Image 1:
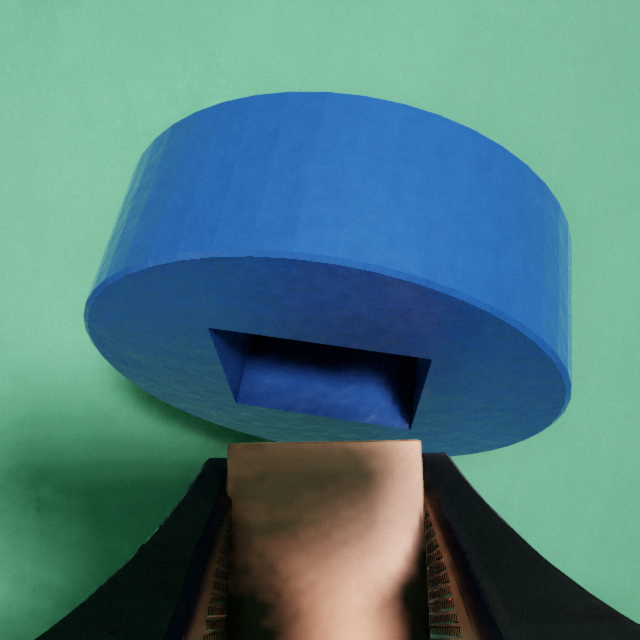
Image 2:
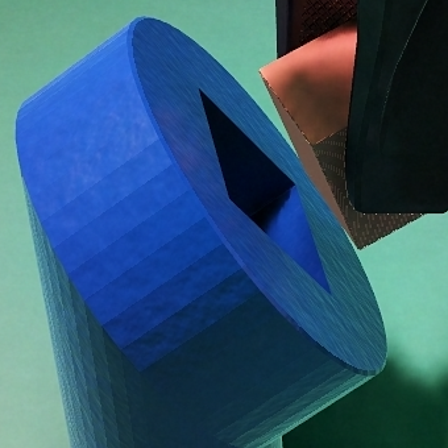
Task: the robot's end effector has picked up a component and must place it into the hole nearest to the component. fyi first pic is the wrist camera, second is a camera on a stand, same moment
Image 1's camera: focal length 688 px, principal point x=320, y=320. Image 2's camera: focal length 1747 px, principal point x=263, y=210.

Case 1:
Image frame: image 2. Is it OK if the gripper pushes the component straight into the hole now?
Not yet. Tilt the component's back end 6° up in the image and 18° closer to the camera, pivoting on its leading end. Shift the component 3.3 mm closer to the camera. Then guide it straight in.
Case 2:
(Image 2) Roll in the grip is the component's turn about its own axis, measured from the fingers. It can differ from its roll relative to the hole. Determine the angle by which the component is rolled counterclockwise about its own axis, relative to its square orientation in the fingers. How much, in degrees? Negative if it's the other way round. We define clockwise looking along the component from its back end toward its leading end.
1
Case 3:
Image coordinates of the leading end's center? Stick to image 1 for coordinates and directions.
x=326, y=443
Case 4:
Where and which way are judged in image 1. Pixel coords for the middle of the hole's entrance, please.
x=320, y=384
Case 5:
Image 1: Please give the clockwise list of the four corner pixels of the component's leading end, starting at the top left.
x=226, y=443, x=421, y=439, x=405, y=443, x=251, y=446
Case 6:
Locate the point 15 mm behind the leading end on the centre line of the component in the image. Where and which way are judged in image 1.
x=328, y=531
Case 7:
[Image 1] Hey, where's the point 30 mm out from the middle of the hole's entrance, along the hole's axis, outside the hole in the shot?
x=290, y=553
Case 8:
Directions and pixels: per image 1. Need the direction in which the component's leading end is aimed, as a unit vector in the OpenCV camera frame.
[-0.02, -0.98, 0.20]
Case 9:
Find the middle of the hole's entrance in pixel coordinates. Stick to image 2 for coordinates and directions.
x=264, y=191
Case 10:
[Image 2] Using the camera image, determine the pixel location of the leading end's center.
x=307, y=159
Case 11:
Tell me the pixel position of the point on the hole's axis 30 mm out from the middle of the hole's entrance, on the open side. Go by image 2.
x=386, y=107
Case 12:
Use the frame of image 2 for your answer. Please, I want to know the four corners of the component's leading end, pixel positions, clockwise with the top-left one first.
x=257, y=69, x=311, y=146, x=358, y=251, x=305, y=172
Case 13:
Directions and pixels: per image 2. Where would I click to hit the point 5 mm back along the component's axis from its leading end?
x=329, y=148
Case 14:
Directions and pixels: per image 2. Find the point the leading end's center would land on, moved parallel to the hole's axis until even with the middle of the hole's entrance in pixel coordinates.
x=267, y=187
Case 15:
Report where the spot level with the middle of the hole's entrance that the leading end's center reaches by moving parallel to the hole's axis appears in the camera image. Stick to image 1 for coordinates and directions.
x=335, y=390
